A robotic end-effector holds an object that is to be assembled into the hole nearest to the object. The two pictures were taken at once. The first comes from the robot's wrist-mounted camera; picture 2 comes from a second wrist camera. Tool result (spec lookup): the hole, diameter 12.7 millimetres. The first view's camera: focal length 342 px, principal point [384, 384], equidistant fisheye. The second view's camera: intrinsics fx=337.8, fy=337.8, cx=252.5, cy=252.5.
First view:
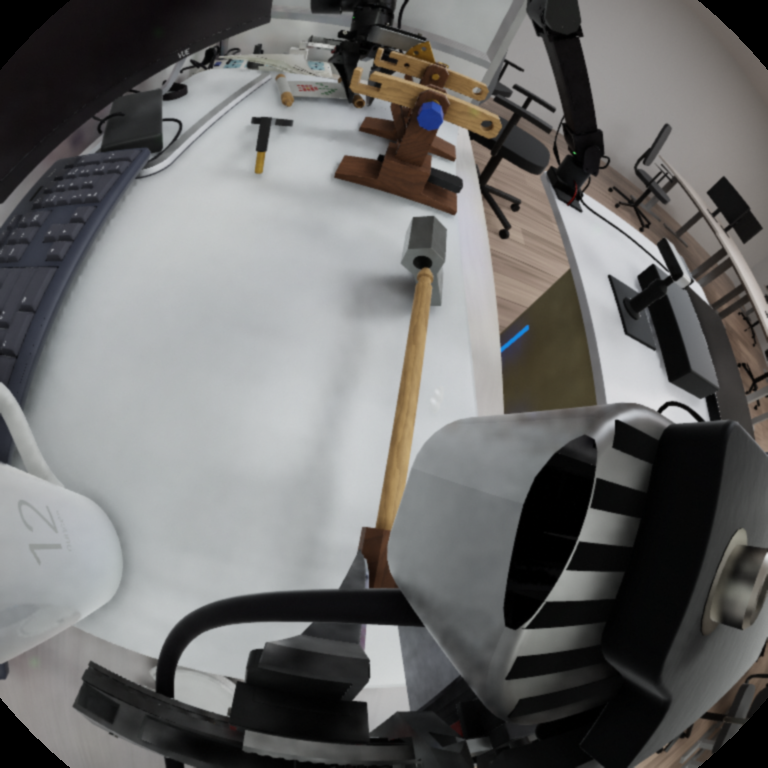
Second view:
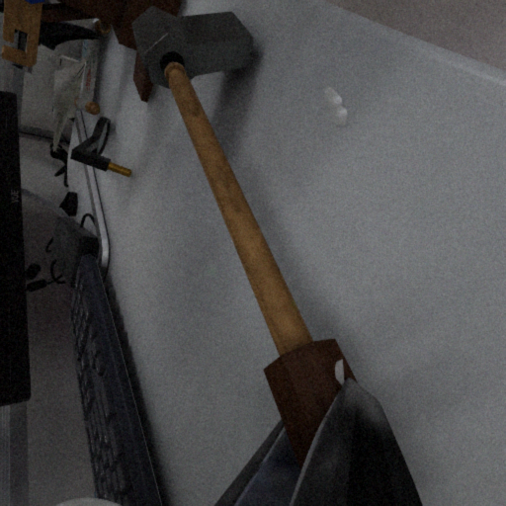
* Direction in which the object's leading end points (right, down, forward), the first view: [0.17, -0.88, 0.44]
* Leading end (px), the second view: [172, 67]
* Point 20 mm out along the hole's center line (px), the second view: [182, 84]
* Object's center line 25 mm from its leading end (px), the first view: [422, 300]
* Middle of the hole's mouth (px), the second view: [172, 64]
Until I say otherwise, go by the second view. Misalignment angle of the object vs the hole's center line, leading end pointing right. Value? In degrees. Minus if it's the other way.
+2
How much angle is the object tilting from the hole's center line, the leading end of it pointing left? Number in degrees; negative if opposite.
-2
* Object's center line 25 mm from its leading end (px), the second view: [184, 95]
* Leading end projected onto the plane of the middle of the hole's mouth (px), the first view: [427, 260]
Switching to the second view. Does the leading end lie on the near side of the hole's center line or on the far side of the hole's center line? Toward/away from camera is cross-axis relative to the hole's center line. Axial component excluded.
Near side
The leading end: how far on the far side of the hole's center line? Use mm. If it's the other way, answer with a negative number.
-3.6
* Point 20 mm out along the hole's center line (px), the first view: [419, 285]
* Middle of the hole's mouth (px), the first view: [422, 262]
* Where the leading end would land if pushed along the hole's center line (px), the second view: [168, 58]
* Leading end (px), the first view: [426, 270]
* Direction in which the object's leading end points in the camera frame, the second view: [-0.35, -0.79, 0.51]
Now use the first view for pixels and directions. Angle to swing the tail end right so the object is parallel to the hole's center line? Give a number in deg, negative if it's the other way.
+1
